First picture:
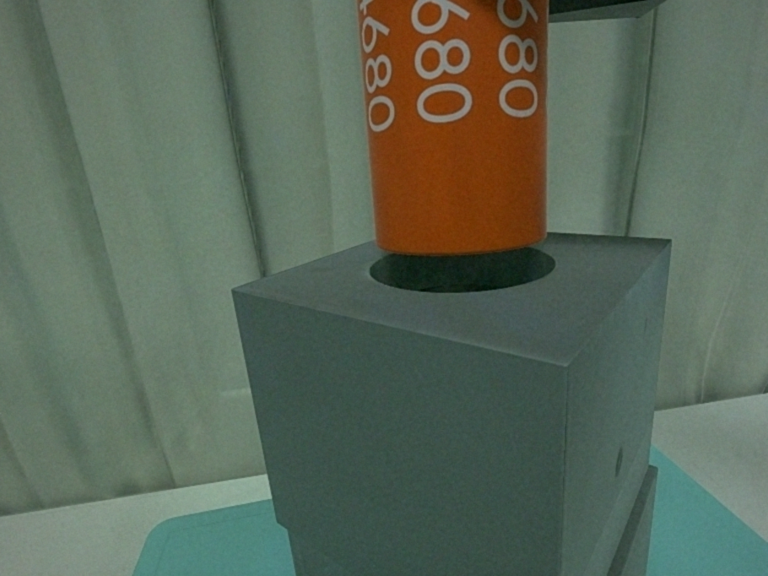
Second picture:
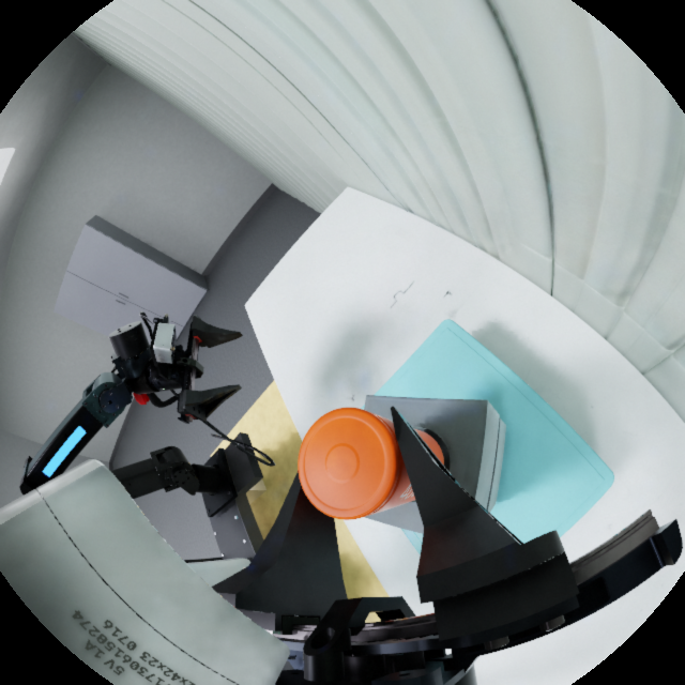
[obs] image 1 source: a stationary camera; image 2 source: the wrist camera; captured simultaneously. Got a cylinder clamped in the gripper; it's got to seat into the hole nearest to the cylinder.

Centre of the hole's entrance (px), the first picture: (459, 263)
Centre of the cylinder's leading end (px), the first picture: (458, 240)
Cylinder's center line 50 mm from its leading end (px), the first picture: (451, 43)
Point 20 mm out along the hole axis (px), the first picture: (456, 191)
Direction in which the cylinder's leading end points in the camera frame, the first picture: [0.08, 0.97, 0.24]
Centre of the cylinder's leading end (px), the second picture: (408, 464)
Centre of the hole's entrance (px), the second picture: (412, 464)
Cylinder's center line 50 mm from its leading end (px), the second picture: (374, 464)
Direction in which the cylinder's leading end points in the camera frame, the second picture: [0.53, 0.38, 0.76]
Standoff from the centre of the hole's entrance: 6 mm
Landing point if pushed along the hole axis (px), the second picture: (412, 464)
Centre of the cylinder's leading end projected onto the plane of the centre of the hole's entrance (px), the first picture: (459, 262)
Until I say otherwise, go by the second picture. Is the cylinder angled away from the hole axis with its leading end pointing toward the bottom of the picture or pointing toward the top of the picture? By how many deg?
Down, 1°
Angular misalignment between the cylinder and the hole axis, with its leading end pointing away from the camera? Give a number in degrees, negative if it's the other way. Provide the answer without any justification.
4
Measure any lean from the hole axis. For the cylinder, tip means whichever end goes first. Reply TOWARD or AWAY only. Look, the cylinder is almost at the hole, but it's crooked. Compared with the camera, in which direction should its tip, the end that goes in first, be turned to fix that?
TOWARD
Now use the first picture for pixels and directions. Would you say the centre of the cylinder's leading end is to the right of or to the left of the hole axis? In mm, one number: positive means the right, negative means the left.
0
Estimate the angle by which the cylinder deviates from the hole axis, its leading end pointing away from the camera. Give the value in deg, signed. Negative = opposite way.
-4
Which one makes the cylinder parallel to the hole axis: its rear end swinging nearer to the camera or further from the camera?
Nearer
